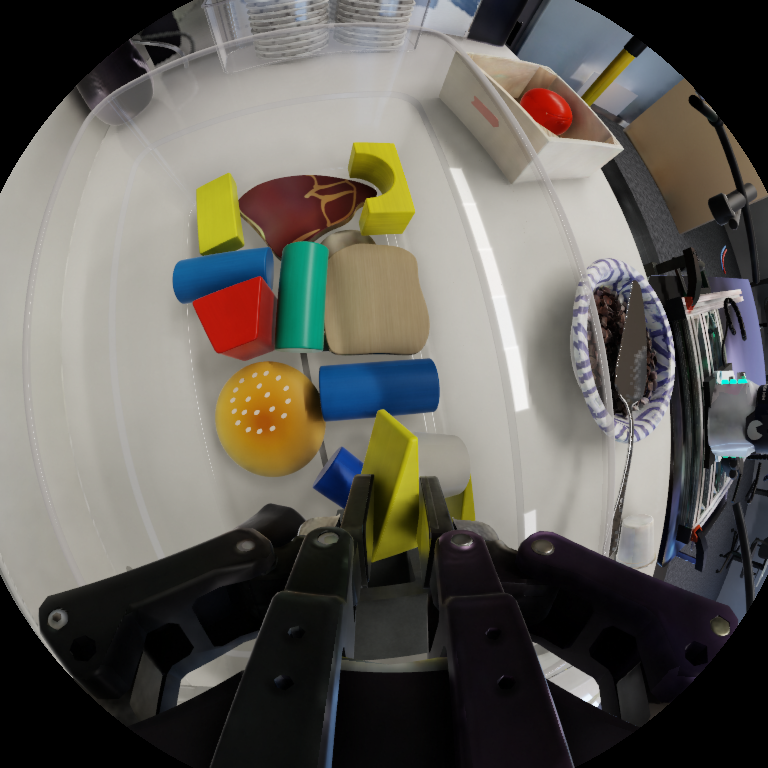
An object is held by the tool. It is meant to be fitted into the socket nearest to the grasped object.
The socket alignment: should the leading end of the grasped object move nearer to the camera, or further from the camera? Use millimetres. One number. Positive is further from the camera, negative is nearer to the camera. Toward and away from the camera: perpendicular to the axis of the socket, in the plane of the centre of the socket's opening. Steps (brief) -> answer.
Leading end at [382, 531], socket at [385, 563]
Gap along the axis ≈ 16.3 mm
Pushed straight in, it lands at [386, 563]
Its miss has a component of 0.3 px further from the camera
Scale that way ≈ 1.26 px/mm
Offset = 0.3 / 1.26 = 0.2 mm
Answer: -0.2

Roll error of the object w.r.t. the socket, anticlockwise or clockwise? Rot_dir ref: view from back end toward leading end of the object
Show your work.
Across its leading end, its midline runs from [358, 538] to [404, 524]
Matched to the socket, that would run from [357, 534] to [406, 528]
So it's rolled about 16° anticlockwise
Answer: anticlockwise

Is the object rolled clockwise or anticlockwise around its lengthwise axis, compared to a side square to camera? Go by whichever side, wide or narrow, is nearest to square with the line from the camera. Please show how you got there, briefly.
Across its leading end, its midline runs from [358, 538] to [404, 524]
Square to the camera, that would run from [357, 534] to [406, 528]
So it's rolled about 15° anticlockwise
Answer: anticlockwise

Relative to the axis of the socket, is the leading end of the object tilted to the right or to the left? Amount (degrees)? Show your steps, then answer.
Leading end at [382, 531]
30 mm back along its center line: [374, 470]
If it were straight, that would be at [372, 462]
The difference has a component of 0.7 px to the right
At about 2.73 px/mm, that's 0.7 / 2.73 = 0.3 mm
Its back end leans asin(0.3 / 30) = 1° that way, so its leading end points to the left
Answer: left, 1 degree

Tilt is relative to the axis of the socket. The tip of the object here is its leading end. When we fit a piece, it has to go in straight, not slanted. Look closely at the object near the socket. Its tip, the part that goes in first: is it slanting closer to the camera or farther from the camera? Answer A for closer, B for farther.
B

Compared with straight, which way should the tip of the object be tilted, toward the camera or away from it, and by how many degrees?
Toward the camera, 16°
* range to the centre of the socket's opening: 13.2 cm
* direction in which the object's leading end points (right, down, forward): [0.09, 0.96, 0.26]
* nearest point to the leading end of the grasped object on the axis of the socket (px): [380, 532]
